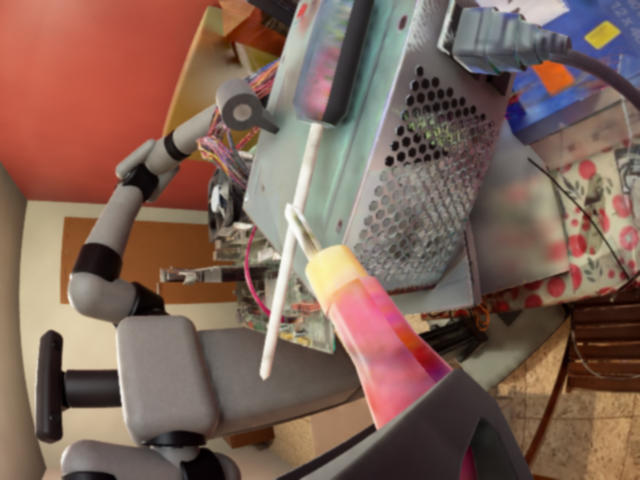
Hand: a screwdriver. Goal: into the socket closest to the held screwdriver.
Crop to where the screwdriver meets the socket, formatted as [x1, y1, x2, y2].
[180, 60, 410, 290]
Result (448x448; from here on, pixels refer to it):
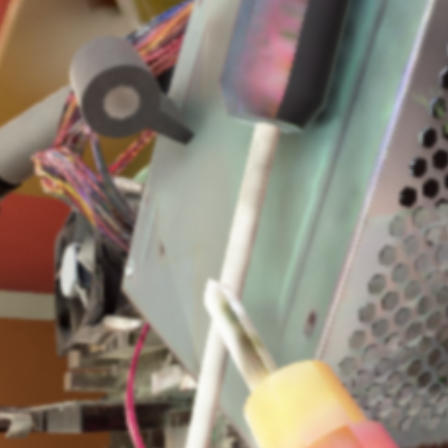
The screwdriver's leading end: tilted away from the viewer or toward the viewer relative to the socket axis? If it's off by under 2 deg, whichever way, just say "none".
none
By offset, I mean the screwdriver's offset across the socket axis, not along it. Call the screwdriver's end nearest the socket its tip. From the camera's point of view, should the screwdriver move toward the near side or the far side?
Toward the near side.
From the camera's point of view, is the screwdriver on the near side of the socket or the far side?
The far side.
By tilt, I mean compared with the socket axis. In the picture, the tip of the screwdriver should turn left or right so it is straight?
right
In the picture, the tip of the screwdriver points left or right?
left
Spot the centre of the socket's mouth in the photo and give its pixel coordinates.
[121, 102]
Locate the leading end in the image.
[208, 279]
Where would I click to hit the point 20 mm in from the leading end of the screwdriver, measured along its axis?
[251, 355]
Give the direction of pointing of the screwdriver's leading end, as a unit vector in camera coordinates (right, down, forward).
[-0.42, -0.70, 0.58]
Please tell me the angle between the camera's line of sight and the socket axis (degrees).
26
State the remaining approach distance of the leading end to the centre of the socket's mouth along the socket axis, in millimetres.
70 mm
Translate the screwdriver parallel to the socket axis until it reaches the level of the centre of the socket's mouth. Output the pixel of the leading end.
[131, 120]
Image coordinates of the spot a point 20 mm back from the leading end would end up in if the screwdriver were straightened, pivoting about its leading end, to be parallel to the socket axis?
[247, 356]
